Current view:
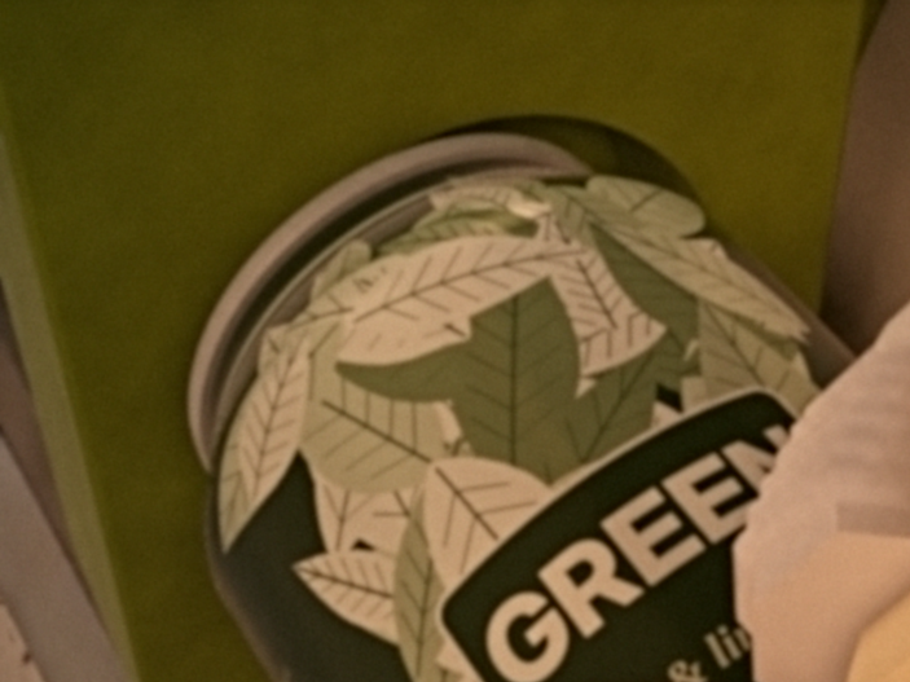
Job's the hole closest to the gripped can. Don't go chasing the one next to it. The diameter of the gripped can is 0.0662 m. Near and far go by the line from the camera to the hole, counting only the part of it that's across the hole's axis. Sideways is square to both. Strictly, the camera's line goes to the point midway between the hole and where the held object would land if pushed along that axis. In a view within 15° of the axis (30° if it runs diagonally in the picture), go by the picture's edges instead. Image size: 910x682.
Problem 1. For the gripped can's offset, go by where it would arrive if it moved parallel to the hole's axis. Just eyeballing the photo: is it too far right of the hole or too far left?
It's too far left.
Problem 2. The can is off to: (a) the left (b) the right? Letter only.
a
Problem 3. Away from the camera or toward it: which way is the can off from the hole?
toward
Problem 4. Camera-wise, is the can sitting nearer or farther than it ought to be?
nearer
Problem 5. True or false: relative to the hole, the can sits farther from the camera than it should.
False
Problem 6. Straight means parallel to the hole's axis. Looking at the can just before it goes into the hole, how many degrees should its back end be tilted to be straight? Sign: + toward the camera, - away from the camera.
+12.3°
